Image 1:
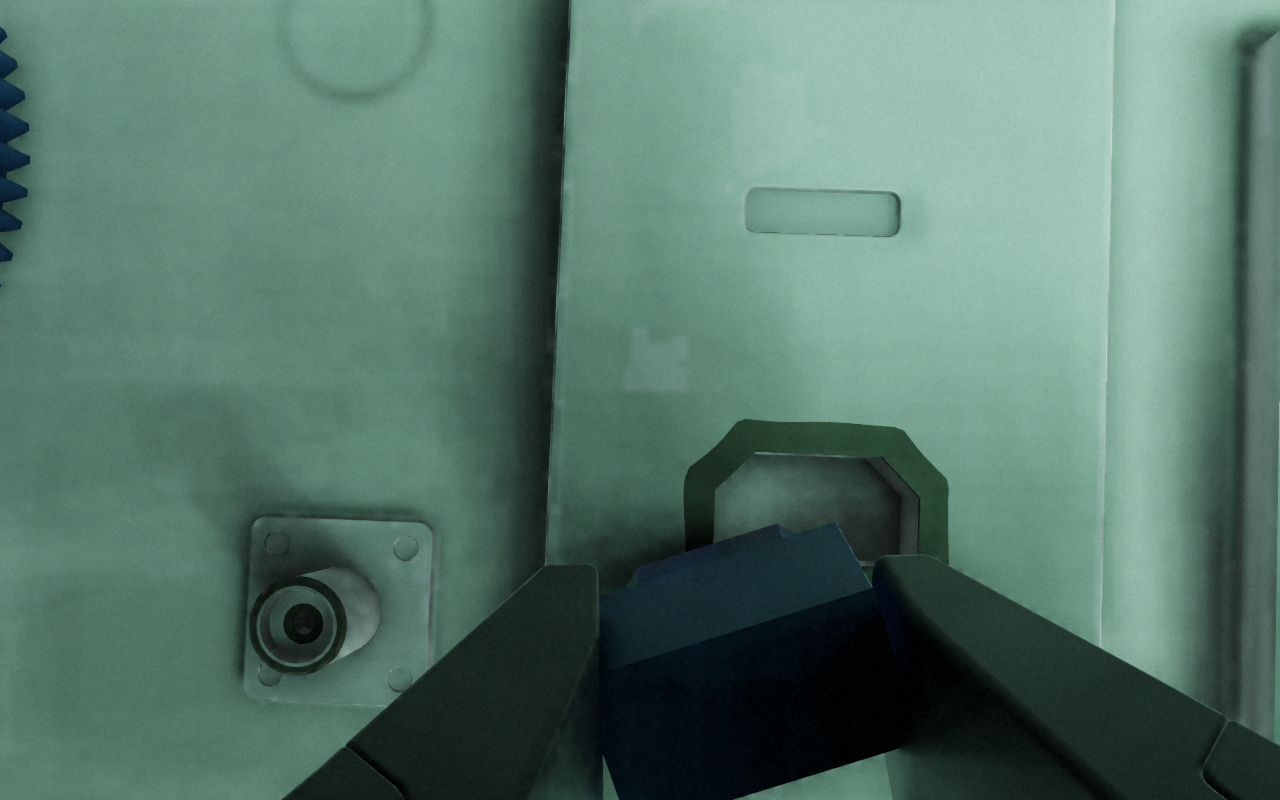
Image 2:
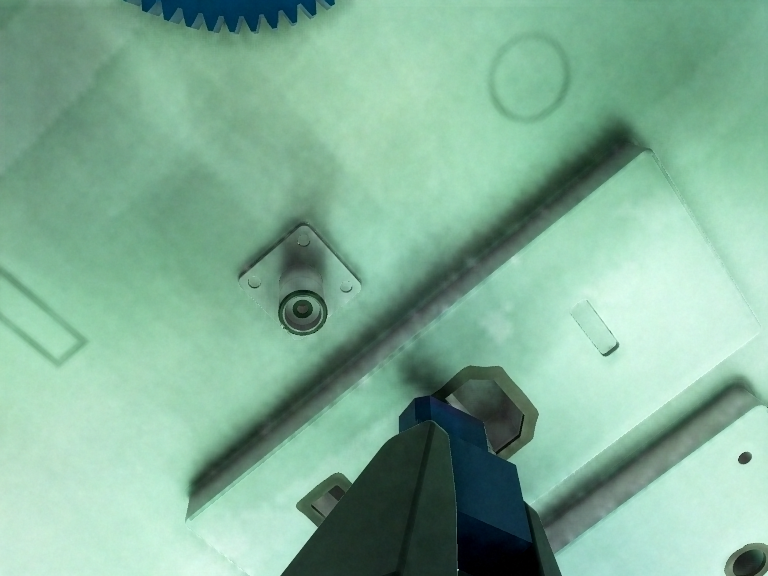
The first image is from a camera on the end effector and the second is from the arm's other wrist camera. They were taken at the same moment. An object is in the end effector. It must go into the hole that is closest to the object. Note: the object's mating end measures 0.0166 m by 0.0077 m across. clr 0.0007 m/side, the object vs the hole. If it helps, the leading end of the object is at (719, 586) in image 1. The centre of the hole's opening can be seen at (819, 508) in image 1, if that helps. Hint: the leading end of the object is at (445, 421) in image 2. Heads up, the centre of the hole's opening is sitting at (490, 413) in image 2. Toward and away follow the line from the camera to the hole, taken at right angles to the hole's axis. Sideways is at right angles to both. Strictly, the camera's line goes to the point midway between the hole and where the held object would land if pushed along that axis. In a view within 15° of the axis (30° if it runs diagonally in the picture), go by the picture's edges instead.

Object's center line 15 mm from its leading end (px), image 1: (735, 649)
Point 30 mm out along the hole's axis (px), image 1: (859, 516)
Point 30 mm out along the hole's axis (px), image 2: (546, 510)
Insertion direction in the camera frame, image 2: [-0.14, -0.34, 0.93]
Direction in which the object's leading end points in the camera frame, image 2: [0.01, -0.52, 0.85]
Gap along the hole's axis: 5.6 mm
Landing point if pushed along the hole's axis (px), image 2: (438, 406)
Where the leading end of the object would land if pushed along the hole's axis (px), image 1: (718, 582)
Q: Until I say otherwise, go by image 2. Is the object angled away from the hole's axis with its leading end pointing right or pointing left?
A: Right
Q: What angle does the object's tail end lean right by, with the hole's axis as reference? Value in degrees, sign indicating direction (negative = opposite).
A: -13
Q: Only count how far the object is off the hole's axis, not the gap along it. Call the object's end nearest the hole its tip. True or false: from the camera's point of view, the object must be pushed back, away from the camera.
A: True
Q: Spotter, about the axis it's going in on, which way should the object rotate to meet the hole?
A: Clockwise
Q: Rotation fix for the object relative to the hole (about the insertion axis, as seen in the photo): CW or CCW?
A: CW
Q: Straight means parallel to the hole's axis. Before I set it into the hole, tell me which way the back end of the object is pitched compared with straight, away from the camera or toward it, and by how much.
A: Away from the camera by 7°
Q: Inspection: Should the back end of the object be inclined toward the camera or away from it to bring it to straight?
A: The back end should be inclined 7° toward the camera.
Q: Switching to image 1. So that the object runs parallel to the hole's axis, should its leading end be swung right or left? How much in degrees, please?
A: 3 deg right
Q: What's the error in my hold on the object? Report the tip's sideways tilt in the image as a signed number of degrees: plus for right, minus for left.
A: -3°
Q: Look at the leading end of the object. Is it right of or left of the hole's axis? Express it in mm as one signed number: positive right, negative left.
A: -9.1
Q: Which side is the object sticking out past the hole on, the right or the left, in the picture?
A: left
